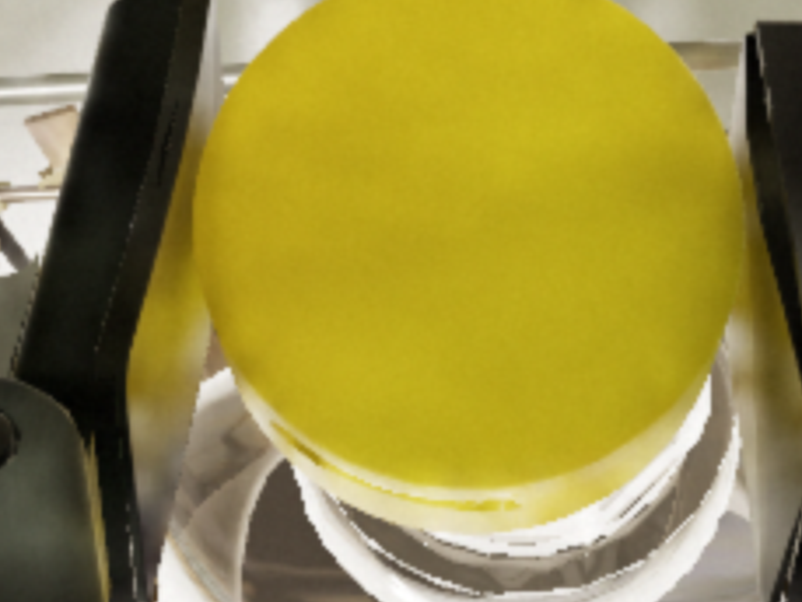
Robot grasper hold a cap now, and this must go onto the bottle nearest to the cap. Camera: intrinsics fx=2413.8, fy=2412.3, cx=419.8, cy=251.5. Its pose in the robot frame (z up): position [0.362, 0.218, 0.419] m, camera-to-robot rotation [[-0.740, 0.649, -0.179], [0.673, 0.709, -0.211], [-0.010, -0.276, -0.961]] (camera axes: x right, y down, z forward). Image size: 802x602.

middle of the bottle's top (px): (522, 327)
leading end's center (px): (468, 282)
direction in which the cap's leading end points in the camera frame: [0.02, 0.28, 0.96]
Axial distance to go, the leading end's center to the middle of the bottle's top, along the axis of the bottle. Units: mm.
Hard to tell from nearly end-on: about 0 to 17 mm. A side view would help.
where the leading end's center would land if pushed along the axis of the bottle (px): (467, 325)
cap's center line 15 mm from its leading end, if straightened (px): (470, 218)
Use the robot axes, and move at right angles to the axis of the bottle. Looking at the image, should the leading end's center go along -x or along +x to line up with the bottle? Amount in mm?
-x, 2.8 mm
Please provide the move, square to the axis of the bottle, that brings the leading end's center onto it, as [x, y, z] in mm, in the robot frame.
[-2.8, 2.8, 0.0]
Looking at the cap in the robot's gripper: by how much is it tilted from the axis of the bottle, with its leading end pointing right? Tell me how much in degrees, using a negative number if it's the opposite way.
1
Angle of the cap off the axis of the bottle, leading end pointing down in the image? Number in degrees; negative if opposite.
0
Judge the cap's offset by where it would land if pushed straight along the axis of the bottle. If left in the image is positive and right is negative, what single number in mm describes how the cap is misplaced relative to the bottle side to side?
+4.0 mm
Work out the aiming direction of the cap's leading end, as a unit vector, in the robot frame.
[-0.01, 0.01, -1.00]
